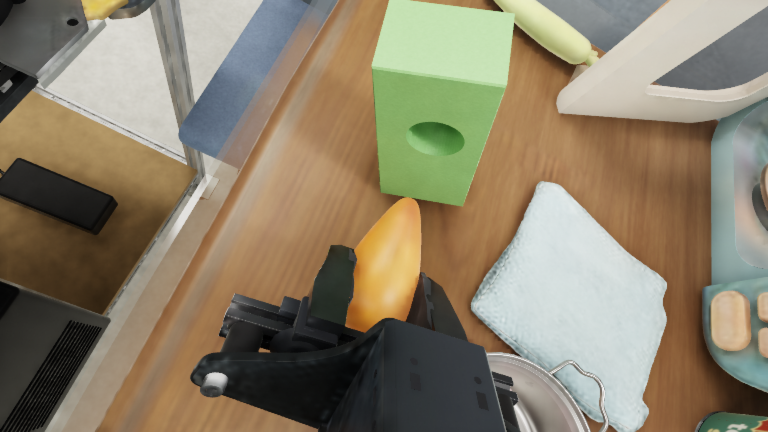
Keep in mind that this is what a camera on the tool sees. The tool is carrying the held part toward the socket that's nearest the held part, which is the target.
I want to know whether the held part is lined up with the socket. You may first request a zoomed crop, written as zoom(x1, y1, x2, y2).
zoom(180, 62, 550, 432)
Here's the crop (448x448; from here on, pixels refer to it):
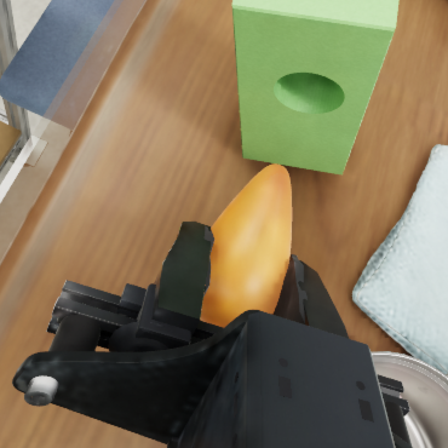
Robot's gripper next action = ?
Tilt the held part's tail end 9.9° right and 11.0° toward the camera, pivoting on its leading end. Shift the held part 5 mm right and 8 mm toward the camera. Then guide it straight in.
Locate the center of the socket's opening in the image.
(308, 94)
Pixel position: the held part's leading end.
(280, 164)
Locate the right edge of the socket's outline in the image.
(344, 100)
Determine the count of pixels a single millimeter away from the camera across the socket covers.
1.6
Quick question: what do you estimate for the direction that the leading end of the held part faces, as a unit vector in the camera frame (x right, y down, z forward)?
[0.36, -0.92, 0.18]
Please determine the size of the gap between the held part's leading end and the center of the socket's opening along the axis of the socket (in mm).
25
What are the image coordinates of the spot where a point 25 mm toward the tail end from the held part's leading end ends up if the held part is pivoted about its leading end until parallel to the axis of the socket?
(267, 232)
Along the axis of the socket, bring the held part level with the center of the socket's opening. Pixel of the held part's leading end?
(292, 103)
